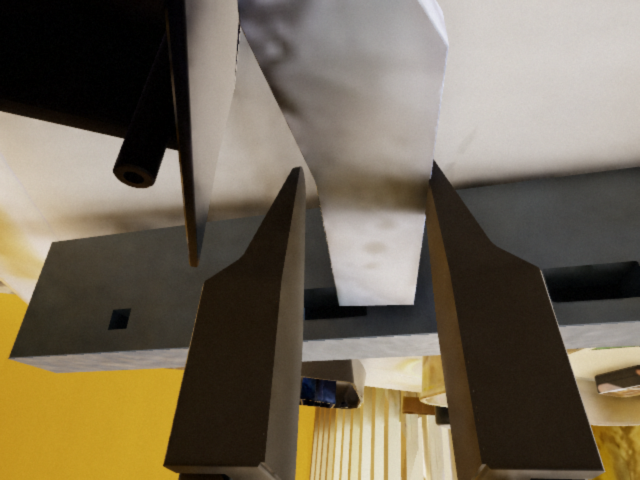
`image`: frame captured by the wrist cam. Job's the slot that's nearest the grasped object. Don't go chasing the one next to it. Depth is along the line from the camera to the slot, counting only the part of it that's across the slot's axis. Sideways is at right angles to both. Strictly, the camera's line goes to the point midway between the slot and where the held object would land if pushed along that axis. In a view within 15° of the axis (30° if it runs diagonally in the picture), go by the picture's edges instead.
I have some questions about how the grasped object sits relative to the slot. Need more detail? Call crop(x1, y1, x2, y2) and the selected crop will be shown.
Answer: crop(140, 80, 480, 420)
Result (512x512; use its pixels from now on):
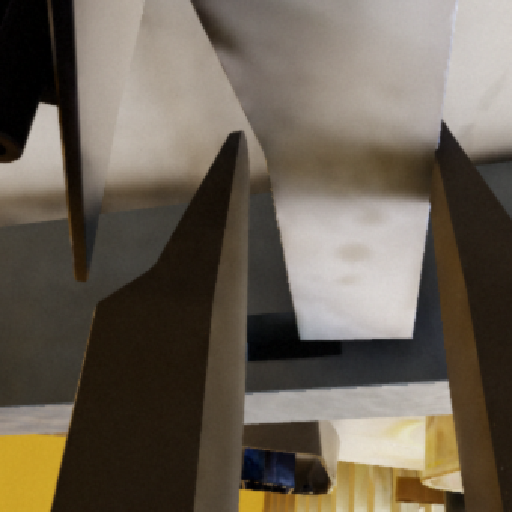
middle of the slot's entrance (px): (282, 335)
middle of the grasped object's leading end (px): (354, 321)
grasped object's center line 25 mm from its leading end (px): (347, 259)
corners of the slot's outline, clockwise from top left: (228, 316), (339, 307), (341, 355), (226, 363)
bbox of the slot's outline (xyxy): [226, 307, 341, 363]
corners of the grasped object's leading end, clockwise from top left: (299, 302), (409, 300), (412, 340), (298, 341)
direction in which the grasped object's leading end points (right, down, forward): [0.15, 0.53, 0.83]
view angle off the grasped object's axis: 25.5°
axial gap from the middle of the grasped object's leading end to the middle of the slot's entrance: 2 mm
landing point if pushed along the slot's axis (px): (355, 324)
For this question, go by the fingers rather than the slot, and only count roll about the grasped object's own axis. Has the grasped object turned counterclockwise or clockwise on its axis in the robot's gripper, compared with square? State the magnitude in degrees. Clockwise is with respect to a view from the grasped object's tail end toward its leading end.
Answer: 1.4° clockwise
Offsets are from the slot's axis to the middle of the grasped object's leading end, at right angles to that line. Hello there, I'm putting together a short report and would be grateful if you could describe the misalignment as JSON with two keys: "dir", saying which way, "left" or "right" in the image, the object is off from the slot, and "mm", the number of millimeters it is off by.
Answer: {"dir": "right", "mm": 15}
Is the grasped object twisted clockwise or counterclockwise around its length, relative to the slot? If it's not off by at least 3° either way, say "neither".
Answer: neither
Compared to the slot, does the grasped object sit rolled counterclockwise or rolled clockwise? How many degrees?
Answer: 1.4° clockwise
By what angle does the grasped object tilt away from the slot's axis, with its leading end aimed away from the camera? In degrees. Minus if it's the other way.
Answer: -0.4
